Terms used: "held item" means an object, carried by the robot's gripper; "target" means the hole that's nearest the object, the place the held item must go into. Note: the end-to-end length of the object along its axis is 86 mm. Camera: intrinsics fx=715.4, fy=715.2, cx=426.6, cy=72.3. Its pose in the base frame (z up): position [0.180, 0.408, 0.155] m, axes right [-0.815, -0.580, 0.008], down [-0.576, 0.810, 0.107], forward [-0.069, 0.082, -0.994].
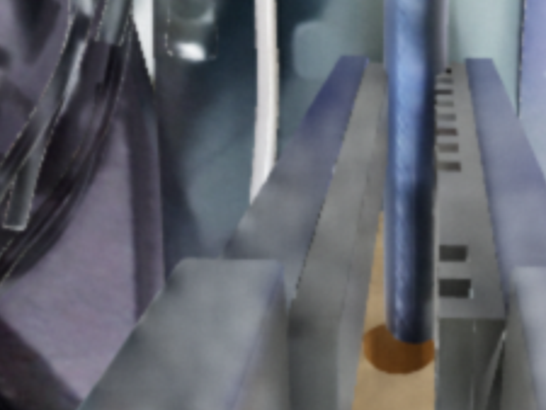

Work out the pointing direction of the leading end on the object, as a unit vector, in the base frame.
[-0.57, 0.82, -0.06]
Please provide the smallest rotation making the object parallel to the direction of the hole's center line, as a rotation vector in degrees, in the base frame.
[3, 2, 0]
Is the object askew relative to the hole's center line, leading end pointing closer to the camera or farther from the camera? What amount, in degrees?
4° farther
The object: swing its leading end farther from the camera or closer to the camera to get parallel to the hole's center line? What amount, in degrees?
4° closer
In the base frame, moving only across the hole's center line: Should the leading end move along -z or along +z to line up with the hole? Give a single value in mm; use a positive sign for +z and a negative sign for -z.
4.7
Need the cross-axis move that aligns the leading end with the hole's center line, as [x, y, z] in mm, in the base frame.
[1.4, 1.0, 4.7]
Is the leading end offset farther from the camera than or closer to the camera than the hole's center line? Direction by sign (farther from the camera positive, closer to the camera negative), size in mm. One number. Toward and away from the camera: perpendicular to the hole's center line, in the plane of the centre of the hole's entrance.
4.7
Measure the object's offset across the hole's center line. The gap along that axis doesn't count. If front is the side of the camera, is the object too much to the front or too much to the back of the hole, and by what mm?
Too much to the back, 4.7 mm.
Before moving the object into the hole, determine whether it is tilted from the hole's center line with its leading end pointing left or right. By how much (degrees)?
0°
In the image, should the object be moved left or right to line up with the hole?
Left
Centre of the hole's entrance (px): (400, 346)
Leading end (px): (414, 323)
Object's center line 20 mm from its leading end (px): (415, 179)
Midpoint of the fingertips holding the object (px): (415, 103)
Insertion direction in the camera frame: [-0.02, 0.99, 0.11]
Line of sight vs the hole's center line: 63°
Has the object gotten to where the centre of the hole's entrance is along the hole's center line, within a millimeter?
Yes
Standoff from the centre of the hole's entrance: 0.8 mm
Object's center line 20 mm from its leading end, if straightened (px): (416, 176)
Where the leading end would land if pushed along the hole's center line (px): (414, 329)
